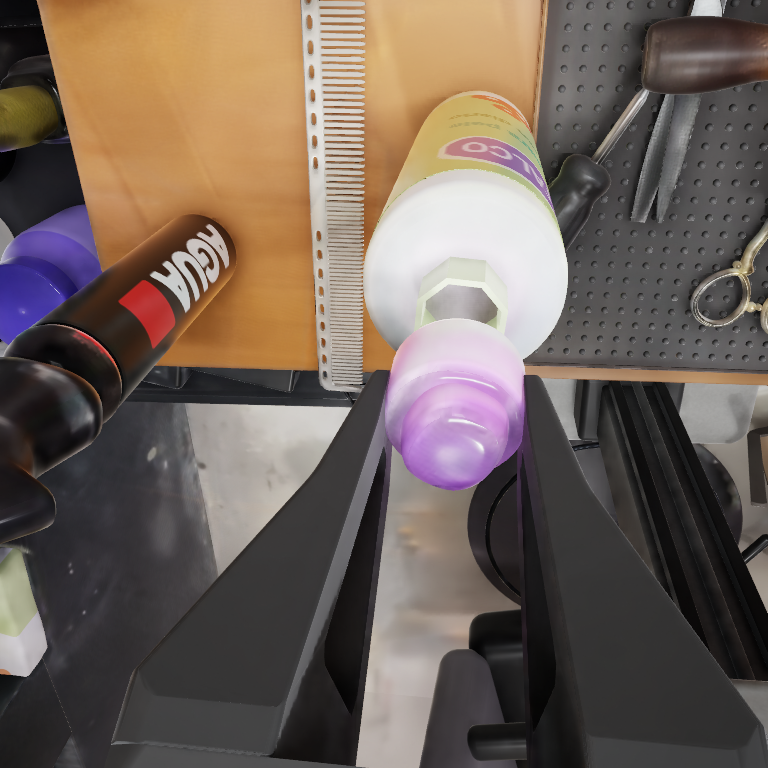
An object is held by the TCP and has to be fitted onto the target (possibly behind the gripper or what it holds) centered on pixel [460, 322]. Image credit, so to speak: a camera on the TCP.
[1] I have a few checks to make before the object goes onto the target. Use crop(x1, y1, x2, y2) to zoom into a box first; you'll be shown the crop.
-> crop(280, 200, 610, 530)
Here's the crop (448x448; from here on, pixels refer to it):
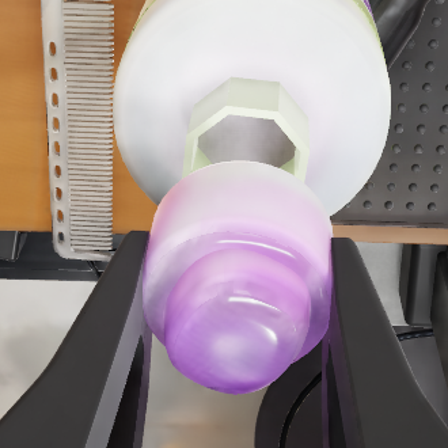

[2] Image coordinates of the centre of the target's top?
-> [244, 166]

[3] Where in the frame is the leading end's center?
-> [241, 234]

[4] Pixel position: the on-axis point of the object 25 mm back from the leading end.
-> [231, 342]

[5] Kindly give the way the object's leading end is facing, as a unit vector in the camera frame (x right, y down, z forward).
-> [0.14, -0.58, 0.80]

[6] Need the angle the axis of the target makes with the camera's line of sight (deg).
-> 25°

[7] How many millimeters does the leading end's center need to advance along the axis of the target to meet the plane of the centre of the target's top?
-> 20 mm

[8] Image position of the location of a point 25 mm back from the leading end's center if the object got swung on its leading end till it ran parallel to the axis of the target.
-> [234, 326]

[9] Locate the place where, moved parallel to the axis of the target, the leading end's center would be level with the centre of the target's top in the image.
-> [245, 180]

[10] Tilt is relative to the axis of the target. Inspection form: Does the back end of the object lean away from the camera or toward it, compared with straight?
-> The back end leans 6° away from the camera.

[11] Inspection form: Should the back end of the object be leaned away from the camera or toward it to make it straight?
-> The back end should be leaned 6° toward the camera.

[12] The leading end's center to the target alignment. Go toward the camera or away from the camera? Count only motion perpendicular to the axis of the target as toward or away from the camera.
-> Toward
